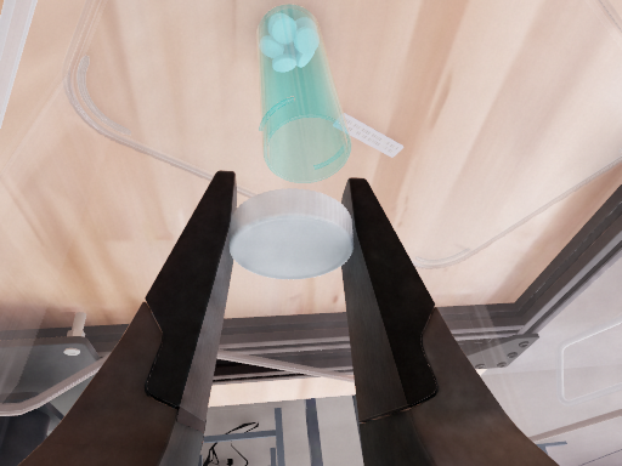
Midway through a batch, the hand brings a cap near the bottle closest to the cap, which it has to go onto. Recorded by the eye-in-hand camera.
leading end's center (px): (291, 225)

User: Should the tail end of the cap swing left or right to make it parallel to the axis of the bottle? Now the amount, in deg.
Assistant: right, 5°

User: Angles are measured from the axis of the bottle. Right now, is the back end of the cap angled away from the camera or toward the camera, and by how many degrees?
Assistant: Away from the camera, 5 degrees

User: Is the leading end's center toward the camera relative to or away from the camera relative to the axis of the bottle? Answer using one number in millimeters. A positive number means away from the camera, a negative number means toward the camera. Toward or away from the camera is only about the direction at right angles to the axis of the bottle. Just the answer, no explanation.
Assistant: -1.0
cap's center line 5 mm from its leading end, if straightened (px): (293, 243)
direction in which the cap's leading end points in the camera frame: [-0.03, -0.83, 0.56]
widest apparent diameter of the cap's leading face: 121 px
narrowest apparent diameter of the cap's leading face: 69 px
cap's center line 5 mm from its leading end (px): (291, 245)
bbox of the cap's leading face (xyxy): [230, 187, 351, 256]
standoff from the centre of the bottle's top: 24.6 mm
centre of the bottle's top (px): (307, 151)
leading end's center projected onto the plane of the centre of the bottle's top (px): (283, 152)
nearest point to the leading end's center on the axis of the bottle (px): (320, 225)
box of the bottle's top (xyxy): [263, 114, 351, 183]
